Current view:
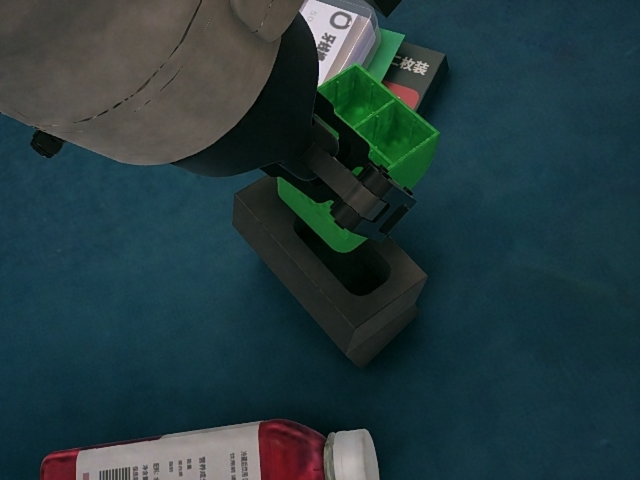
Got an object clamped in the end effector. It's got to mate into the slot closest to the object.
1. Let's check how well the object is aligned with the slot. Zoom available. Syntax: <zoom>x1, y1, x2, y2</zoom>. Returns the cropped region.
<zoom>170, 80, 420, 330</zoom>
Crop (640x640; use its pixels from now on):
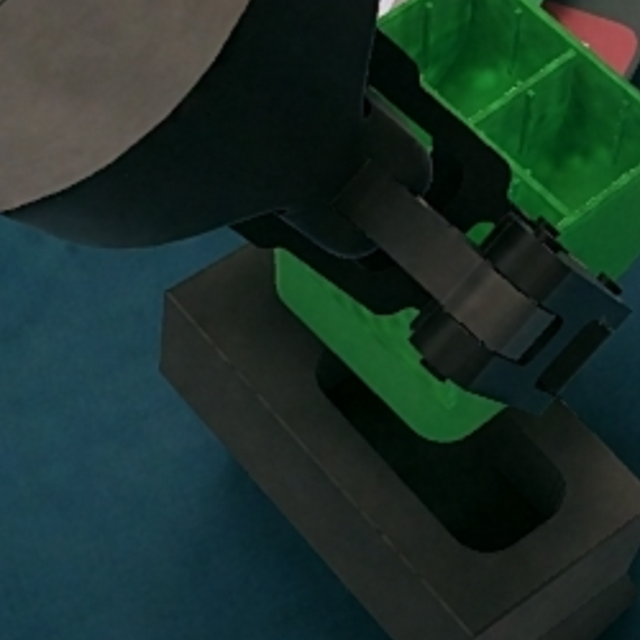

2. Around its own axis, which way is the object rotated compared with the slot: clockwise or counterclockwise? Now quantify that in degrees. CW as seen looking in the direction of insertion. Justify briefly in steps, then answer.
Across its leading end, its midline runs from [347, 366] to [443, 296]
Matched to the slot, that would run from [346, 365] to [445, 298]
So it's rolled about 2° counterclockwise
So: 2° counterclockwise

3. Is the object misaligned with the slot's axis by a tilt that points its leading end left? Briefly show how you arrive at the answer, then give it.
Leading end at [396, 331]
10 mm back along its center line: [398, 305]
If it were straight, that would be at [402, 305]
The difference has a component of 4.2 px left
At about 4.7 px/mm, that's 4.2 / 4.7 = 0.9 mm
Its rear end leans asin(0.9 / 10) = 5° that way, so its leading end points right
So: No

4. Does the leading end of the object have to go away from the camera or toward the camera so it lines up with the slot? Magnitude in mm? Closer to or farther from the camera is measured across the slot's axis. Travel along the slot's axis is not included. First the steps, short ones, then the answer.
Leading end at [396, 331], slot at [439, 429]
Gap along the axis ≈ 2.5 mm
Pushed straight in, it lands at [394, 337]
Its miss has a component of 78.0 px away from the camera
Scale that way ≈ 3.89 px/mm
Offset = 78.0 / 3.89 = 20.1 mm
So: 20.1 mm toward
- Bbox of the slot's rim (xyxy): [315, 316, 566, 550]
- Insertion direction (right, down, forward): [-0.12, 0.52, 0.85]
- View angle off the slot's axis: 32°
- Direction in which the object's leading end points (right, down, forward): [-0.03, 0.51, 0.86]
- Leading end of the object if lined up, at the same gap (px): [441, 423]
